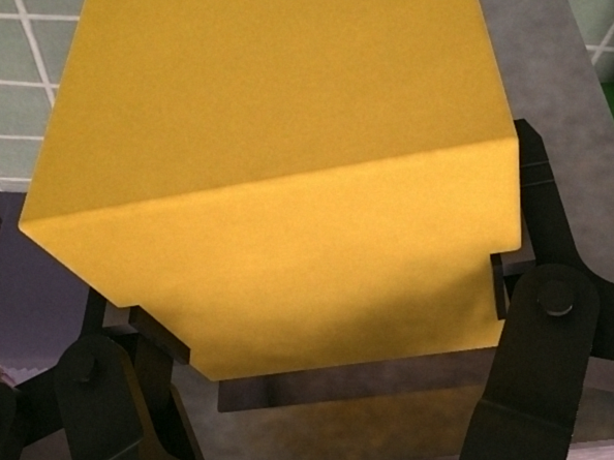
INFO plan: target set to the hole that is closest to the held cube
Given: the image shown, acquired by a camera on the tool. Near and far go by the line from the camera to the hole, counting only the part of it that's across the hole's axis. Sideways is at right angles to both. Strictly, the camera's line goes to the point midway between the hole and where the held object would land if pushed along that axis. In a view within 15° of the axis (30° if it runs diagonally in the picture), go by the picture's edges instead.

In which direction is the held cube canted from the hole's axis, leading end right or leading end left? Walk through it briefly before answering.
Leading end at (349, 229)
50 mm back along its center line: (290, 97)
If it were straight, that would be at (277, 104)
The difference has a component of 15.0 px right
At about 5.24 px/mm, that's 15.0 / 5.24 = 2.9 mm
Its rear end leans asin(2.9 / 50) = 3° that way, so its leading end points left
=> Left
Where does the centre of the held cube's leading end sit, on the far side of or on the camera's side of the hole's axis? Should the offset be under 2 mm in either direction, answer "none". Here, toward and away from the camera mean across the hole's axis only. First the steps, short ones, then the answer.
Leading end at (349, 229), hole at (357, 252)
Gap along the axis ≈ 4.3 mm
Pushed straight in, it lands at (353, 237)
Its miss has a component of 14.5 px away from the camera
Scale that way ≈ 3.35 px/mm
Offset = 14.5 / 3.35 = 4.3 mm
=> Far side
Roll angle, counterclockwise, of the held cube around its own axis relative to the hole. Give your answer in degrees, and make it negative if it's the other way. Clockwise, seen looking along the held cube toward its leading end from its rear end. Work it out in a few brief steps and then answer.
Across its leading end, its midline runs from (218, 252) to (491, 204)
Matched to the hole, that would run from (218, 250) to (491, 206)
So it's rolled about 1° counterclockwise
=> +1
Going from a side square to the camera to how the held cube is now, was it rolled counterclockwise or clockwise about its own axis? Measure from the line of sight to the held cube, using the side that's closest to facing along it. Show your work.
Across its leading end, its midline runs from (218, 252) to (491, 204)
Square to the camera, that would run from (221, 285) to (477, 173)
So it's rolled about 16° clockwise
=> Clockwise
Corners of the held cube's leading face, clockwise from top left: (224, 148), (465, 97), (524, 344), (210, 386)
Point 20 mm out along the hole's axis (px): (334, 212)
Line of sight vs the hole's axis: 31°
